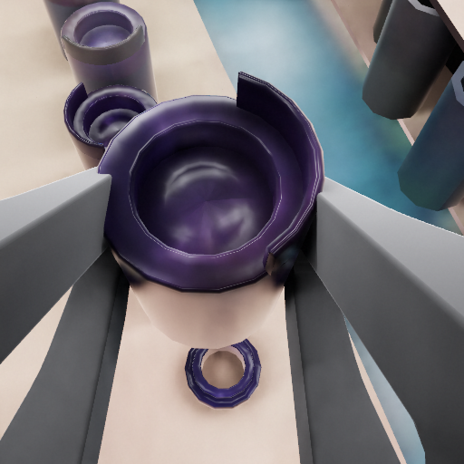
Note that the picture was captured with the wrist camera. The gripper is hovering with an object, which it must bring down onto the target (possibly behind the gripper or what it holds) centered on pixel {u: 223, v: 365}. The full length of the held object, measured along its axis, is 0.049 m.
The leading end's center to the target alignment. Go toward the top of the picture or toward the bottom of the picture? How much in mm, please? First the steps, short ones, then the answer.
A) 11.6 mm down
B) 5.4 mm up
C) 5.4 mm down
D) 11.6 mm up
Leading end at [209, 277], target at [223, 365]
Gap along the axis ≈ 65.7 mm
Pushed straight on, it lands at [212, 348]
Its miss has a component of 16.7 px toward the top of the picture
Scale that way ≈ 3.11 px/mm
Offset = 16.7 / 3.11 = 5.4 mm
So: C

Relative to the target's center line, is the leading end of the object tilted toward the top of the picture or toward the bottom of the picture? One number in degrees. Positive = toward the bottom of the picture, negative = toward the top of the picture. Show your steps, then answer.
Leading end at [209, 277]
30 mm back along its center line: [206, 221]
If it were straight, that would be at [205, 211]
The difference has a component of 10.6 px toward the bottom of the picture
At about 5.56 px/mm, that's 10.6 / 5.56 = 1.9 mm
Its top leans asin(1.9 / 30) = 4° that way, so its leading end points toward the top of the picture
So: -4

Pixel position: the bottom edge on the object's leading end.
[207, 350]

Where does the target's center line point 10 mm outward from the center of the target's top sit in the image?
[223, 358]

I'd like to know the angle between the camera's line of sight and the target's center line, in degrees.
11

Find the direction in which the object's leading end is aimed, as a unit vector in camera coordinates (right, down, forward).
[-0.03, 0.37, 0.93]

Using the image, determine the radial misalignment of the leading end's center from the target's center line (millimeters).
6.4
